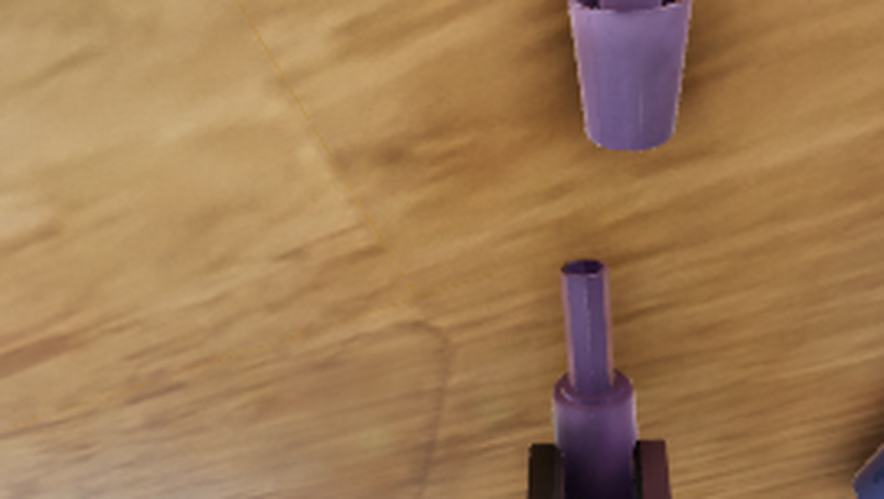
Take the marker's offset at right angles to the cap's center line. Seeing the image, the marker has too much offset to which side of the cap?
The left

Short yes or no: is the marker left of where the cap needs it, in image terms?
Yes

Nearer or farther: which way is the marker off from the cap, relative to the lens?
Nearer

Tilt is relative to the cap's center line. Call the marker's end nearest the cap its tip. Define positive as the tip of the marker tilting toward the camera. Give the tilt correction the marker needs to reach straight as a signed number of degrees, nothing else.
13.3

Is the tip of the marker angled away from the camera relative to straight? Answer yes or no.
yes

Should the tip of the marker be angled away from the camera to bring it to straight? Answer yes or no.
no
